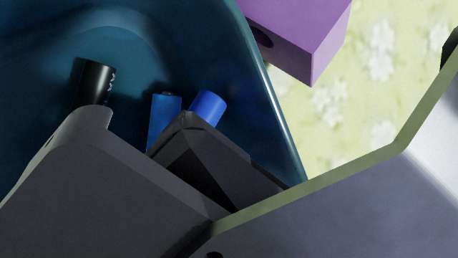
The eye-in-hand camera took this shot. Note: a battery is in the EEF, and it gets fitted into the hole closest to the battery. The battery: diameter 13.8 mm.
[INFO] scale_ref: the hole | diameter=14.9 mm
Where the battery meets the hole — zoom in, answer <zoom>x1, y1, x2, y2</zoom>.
<zoom>150, 20, 300, 170</zoom>
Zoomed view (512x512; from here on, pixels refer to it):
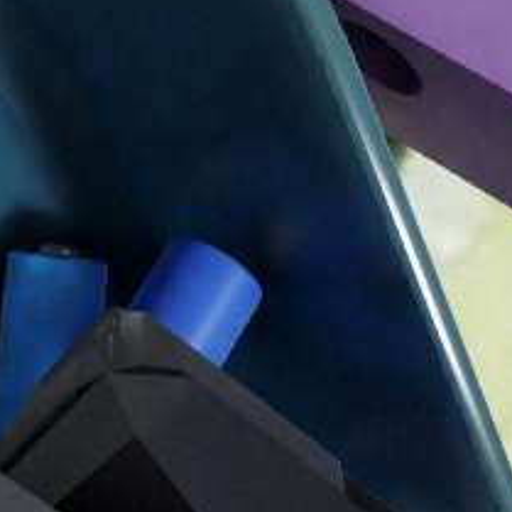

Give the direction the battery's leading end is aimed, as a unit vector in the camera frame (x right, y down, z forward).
[0.48, -0.82, 0.30]

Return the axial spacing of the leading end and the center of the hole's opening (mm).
33.0

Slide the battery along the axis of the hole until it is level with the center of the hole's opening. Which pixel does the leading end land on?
(370, 61)

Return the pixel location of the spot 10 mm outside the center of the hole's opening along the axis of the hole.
(330, 118)

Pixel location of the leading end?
(222, 259)

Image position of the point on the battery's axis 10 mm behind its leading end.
(183, 322)

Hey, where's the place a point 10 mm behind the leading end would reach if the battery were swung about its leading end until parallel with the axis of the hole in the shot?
(176, 321)

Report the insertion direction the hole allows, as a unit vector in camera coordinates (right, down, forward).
[0.59, -0.80, 0.11]

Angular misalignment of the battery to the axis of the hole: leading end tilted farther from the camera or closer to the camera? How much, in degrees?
11.5 degrees farther

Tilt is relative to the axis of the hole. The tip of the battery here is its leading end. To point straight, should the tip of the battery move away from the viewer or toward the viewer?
toward

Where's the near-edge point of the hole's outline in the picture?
(387, 41)

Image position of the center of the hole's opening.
(375, 58)

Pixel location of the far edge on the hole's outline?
(363, 73)
